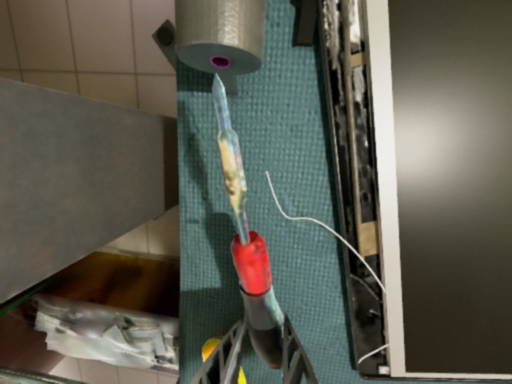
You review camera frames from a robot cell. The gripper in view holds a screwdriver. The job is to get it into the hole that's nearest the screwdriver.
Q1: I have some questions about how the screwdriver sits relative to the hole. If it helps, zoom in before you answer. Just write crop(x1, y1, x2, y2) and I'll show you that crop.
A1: crop(130, 30, 270, 170)
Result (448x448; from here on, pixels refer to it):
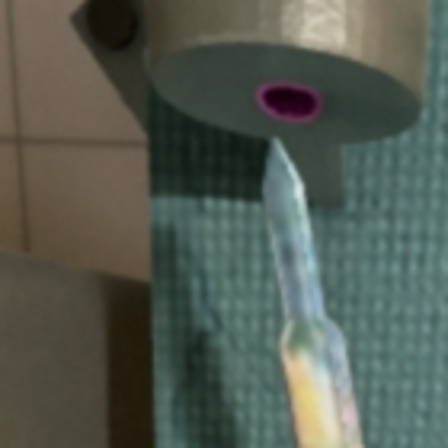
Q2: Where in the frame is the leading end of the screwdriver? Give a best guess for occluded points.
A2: (272, 138)
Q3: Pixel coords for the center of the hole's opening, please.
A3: (290, 103)
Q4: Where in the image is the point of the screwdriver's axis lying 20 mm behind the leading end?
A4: (315, 318)
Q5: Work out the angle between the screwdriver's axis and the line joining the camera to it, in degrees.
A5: 80
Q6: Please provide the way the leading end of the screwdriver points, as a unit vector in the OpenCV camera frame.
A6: [-0.19, -0.91, -0.37]
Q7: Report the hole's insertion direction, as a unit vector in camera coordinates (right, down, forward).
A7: [0.06, -0.97, -0.24]
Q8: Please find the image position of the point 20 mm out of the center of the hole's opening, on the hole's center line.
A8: (288, 286)
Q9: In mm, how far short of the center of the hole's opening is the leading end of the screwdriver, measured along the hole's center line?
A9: 4 mm
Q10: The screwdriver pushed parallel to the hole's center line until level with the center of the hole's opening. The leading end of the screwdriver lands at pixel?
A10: (272, 95)
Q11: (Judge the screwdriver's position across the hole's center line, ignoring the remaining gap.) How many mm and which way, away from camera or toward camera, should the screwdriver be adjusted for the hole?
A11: 2 mm away from the camera.
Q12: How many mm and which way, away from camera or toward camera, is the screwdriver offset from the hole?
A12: 2 mm toward the camera.
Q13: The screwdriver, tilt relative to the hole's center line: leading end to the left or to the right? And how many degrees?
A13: 16° left
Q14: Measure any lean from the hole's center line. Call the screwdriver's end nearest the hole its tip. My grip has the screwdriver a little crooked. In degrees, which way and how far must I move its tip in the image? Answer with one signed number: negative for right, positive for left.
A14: -16°
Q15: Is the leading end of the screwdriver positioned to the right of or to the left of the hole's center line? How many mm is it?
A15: 2 mm left
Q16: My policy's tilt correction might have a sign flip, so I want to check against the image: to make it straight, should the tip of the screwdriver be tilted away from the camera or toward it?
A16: The tip should be tilted away from the camera.
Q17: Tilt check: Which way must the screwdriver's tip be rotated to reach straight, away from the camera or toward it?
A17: The tip must be rotated 6° away from the camera.
